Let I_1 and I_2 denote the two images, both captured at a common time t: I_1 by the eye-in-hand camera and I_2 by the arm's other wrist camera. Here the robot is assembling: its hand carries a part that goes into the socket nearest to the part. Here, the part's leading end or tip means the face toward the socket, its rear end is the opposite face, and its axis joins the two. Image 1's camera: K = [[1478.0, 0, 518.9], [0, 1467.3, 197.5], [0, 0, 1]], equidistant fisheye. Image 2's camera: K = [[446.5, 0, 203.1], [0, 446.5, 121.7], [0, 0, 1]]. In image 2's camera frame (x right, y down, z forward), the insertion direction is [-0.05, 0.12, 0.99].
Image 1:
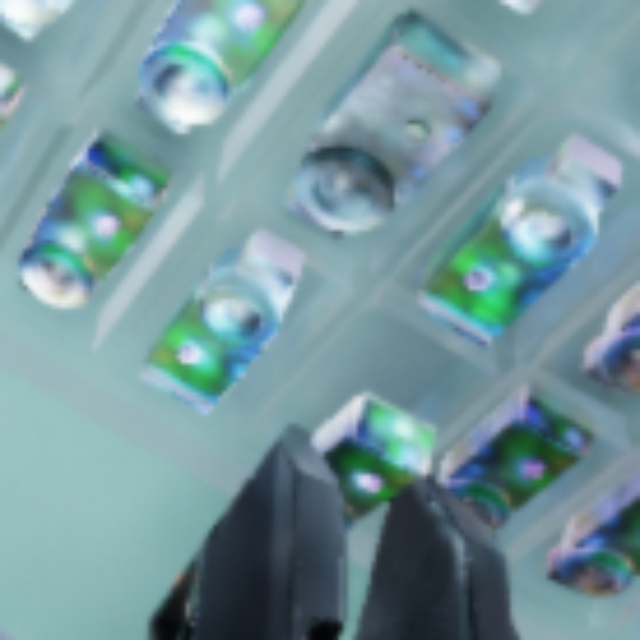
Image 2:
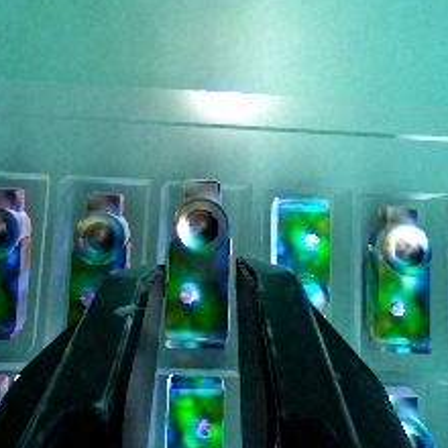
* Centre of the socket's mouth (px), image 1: [361, 413]
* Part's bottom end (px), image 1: [347, 454]
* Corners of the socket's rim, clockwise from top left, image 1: [369, 302], [500, 378], [354, 507], [236, 443]
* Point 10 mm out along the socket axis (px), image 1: [346, 464]
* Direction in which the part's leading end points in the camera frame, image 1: [0.15, -0.71, 0.68]
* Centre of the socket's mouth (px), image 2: [202, 271]
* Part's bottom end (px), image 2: [199, 257]
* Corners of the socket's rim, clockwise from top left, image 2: [161, 179], [252, 184], [245, 366], [150, 363]
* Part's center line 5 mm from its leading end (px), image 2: [199, 258]
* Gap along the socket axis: 5.0 mm
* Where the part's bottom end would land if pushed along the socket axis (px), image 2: [198, 253]
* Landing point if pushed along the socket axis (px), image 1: [354, 429]

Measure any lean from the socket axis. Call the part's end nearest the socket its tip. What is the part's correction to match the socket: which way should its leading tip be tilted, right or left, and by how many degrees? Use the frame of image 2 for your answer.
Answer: Left, 2.6 degrees

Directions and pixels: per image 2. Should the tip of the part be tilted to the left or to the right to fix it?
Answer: The tip should be tilted to the left.

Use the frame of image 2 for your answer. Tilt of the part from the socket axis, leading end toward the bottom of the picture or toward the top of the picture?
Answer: Down

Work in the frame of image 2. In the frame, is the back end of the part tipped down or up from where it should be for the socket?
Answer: up

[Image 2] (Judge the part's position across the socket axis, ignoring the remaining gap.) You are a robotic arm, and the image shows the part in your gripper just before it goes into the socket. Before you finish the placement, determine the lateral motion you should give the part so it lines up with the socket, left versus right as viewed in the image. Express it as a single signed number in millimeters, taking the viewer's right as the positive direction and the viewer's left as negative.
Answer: +0.9 mm

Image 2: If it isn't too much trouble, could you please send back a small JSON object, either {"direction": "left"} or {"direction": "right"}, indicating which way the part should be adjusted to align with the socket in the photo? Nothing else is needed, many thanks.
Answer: {"direction": "right"}

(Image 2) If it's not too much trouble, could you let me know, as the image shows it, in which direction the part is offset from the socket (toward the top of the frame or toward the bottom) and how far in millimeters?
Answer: Toward the top of the frame, 4.0 mm

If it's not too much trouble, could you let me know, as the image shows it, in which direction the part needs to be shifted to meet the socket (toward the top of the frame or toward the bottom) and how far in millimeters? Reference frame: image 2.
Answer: Toward the bottom of the frame, 4.0 mm

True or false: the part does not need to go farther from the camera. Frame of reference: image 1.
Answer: True

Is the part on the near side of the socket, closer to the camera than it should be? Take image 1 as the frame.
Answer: No
